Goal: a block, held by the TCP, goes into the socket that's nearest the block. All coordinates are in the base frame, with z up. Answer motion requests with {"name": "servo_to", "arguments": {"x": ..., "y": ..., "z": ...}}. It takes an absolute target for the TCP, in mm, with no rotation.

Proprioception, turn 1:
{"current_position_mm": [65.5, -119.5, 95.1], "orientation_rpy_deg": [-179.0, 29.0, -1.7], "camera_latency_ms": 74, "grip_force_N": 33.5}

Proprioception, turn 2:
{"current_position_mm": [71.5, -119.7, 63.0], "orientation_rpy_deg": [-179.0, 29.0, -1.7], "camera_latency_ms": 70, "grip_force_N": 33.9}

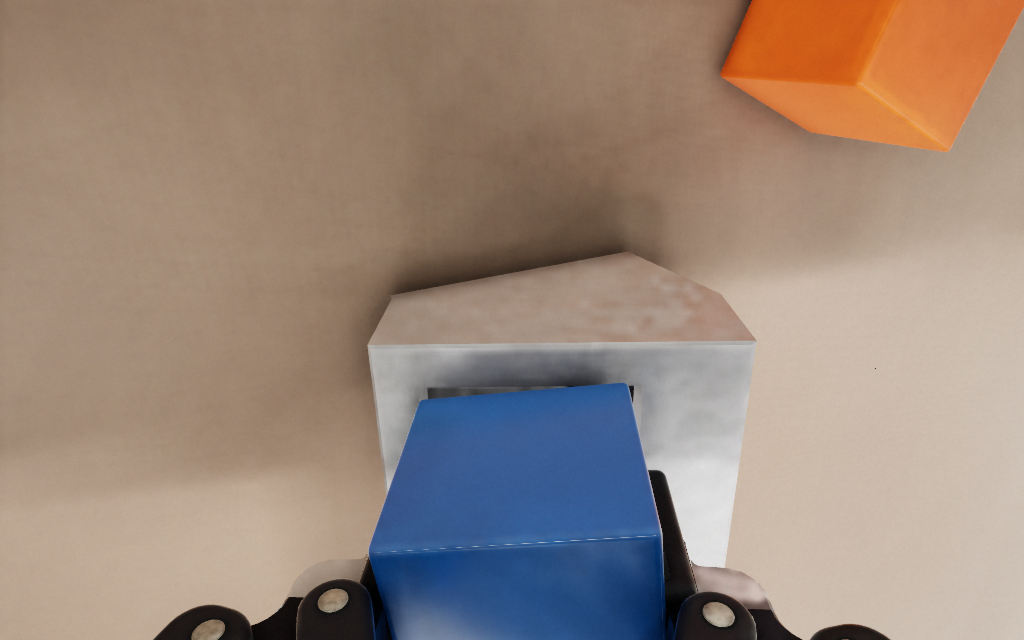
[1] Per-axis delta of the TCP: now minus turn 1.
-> [6.0, -0.2, -32.1]
